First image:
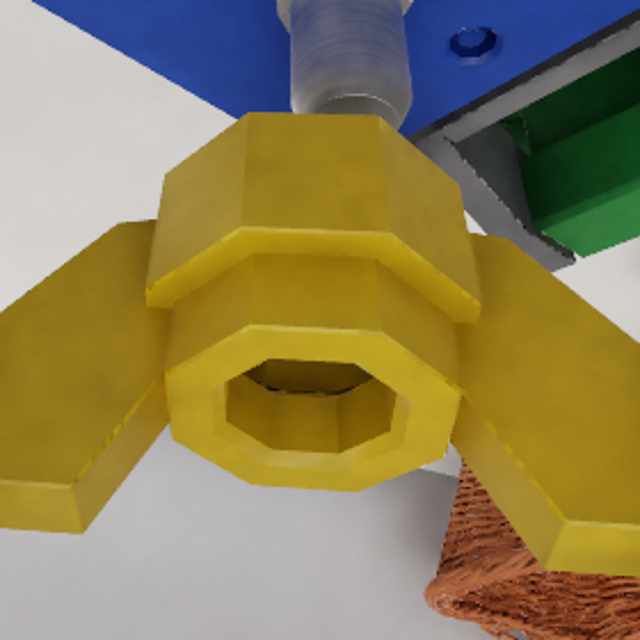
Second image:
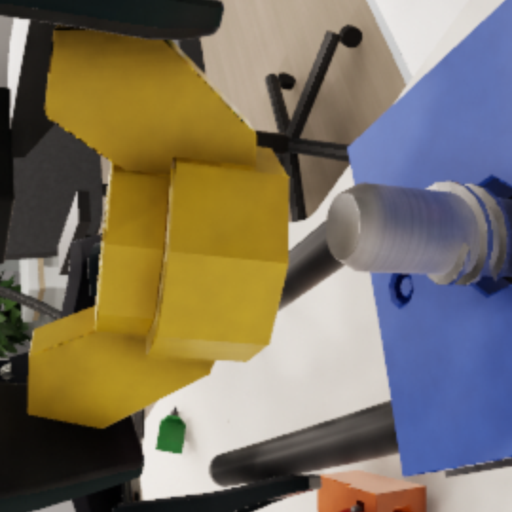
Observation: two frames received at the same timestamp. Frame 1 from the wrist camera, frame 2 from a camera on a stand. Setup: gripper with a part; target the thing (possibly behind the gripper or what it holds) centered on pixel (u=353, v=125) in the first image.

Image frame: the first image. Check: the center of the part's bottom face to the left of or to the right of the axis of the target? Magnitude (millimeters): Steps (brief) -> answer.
Leading end at (307, 217), target at (353, 125)
Gap along the axis ≈ 14.0 mm
Pushed straight on, it lands at (304, 126)
Its miss has a component of 48.8 px left
Scale that way ≈ 7.71 px/mm
Offset = 48.8 / 7.71 = 6.3 mm
Answer: 6.3 mm left
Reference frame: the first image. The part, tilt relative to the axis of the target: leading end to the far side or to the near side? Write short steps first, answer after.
If it were straight, the part would be seen about 58° from end-on
It's seen about 46° from end-on
Its tail end leans 58 - 46 = 12° to the near side, so its leading end points to the far side
Answer: far side
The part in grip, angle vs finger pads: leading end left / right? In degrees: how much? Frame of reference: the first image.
1° right
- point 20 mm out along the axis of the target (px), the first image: (362, 260)
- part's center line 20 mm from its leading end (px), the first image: (308, 357)
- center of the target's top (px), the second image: (341, 225)
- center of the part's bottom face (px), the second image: (262, 256)
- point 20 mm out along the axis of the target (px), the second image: (236, 219)
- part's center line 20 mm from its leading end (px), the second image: (144, 244)
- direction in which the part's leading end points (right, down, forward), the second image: [0.96, 0.09, 0.25]
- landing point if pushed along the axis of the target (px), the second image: (333, 258)
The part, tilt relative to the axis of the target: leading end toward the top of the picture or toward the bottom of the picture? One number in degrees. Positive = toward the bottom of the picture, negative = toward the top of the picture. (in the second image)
3
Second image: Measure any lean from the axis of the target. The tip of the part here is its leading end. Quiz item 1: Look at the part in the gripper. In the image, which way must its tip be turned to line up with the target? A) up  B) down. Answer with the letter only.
A
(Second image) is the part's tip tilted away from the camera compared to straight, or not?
no
